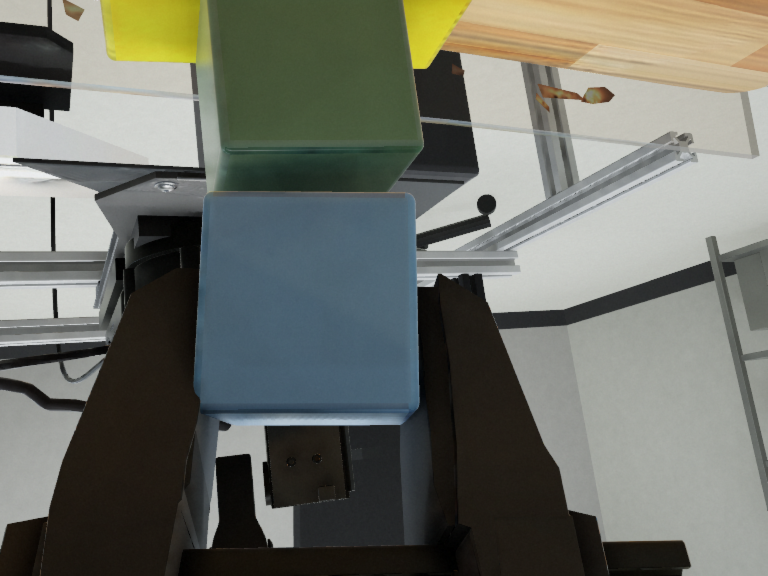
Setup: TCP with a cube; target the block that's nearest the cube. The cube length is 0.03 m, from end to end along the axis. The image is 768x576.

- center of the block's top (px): (309, 187)
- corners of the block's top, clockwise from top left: (220, 150), (428, 148), (374, 215), (208, 221)
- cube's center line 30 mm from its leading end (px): (311, 419)
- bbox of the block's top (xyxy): [208, 148, 428, 221]
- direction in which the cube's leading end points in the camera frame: [0.00, -0.97, 0.24]
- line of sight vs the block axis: 69.9 degrees
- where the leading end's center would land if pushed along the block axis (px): (311, 187)
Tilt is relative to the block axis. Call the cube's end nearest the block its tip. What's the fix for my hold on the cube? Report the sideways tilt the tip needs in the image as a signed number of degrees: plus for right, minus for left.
-7.3°
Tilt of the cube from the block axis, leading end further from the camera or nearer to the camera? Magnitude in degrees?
further, 1.5 degrees
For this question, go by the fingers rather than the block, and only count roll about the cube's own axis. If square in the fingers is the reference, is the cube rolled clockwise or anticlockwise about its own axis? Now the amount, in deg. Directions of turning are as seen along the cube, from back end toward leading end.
anticlockwise, 5.6 degrees
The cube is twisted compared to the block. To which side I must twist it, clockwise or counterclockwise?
Clockwise
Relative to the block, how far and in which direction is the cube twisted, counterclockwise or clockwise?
It's twisted 14.1° counterclockwise.
